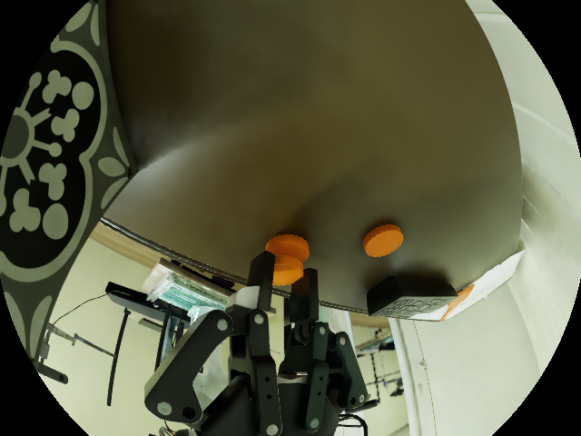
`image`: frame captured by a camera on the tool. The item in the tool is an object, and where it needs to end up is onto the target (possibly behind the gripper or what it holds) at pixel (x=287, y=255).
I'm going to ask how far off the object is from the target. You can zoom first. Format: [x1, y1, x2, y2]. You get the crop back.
[240, 210, 340, 310]
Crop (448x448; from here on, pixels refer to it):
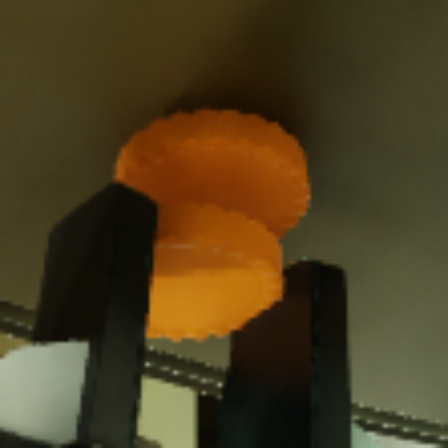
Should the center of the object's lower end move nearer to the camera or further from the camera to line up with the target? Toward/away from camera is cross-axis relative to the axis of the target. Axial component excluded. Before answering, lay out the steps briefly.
Leading end at (180, 258), target at (212, 204)
Gap along the axis ≈ 9.3 mm
Pushed straight on, it lands at (180, 210)
Its miss has a component of 6.0 px further from the camera
Scale that way ≈ 3.59 px/mm
Offset = 6.0 / 3.59 = 1.7 mm
Answer: nearer
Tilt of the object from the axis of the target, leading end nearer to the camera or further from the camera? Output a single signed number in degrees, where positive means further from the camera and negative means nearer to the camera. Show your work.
If it were straight, the object would be seen about 57° from end-on
It's seen about 58° from end-on
Its back end leans 58 - 57 = 1° further from the camera, so its leading end points nearer to the camera
Answer: -1
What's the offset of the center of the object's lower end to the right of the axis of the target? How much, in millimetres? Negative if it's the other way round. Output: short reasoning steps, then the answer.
Leading end at (180, 258), target at (212, 204)
Gap along the axis ≈ 9.3 mm
Pushed straight on, it lands at (180, 210)
Its miss has a component of 32.3 px to the left
Scale that way ≈ 6.09 px/mm
Offset = 32.3 / 6.09 = 5.3 mm
Answer: -5.3
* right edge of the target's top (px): (310, 201)
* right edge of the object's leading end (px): (280, 256)
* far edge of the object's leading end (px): (182, 306)
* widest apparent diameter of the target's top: 196 px
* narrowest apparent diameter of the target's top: 116 px
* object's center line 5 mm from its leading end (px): (180, 285)
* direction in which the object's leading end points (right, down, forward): [-0.03, -0.70, 0.71]
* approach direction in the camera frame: [-0.04, -0.69, 0.73]
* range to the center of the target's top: 14.9 cm
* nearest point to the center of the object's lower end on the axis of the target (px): (213, 251)
